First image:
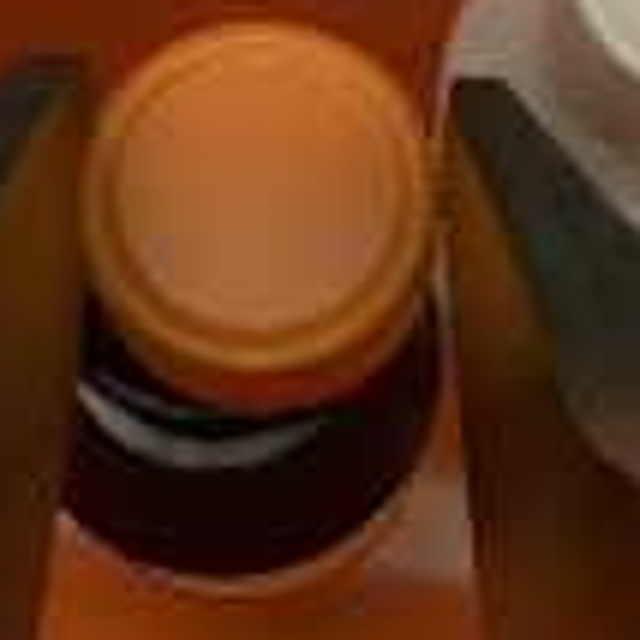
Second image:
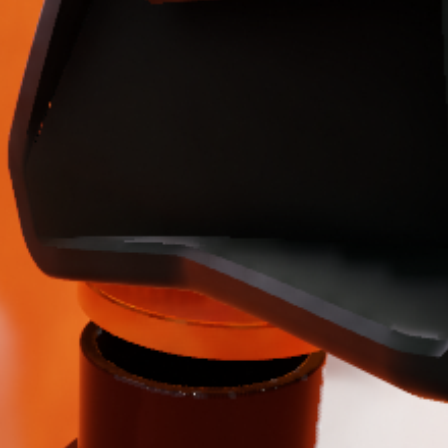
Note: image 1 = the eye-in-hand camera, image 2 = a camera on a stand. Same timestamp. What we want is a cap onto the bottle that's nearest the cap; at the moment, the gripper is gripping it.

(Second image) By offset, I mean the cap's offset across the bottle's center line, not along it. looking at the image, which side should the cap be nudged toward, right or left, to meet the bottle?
left

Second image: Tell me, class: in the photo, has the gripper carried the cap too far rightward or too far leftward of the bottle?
It has carried it too far rightward.

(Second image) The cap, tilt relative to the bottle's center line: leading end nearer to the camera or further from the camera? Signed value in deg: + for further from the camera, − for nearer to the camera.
1

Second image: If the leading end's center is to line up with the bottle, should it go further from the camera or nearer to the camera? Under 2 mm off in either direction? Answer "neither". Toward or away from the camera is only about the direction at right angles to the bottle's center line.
Nearer
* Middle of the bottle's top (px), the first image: [204, 277]
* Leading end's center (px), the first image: [264, 237]
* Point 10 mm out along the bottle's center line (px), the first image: [196, 251]
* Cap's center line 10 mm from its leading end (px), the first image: [260, 210]
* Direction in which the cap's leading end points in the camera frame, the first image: [-0.01, 0.32, 0.95]
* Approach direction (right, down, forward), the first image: [-0.02, 0.33, 0.94]
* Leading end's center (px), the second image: [223, 297]
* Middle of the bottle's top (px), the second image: [203, 340]
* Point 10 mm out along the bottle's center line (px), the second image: [207, 242]
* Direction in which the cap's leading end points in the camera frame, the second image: [-0.03, 0.88, 0.48]
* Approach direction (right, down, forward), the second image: [-0.02, 0.89, 0.47]
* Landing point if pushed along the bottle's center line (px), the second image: [222, 317]
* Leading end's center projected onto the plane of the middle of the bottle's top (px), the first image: [265, 243]
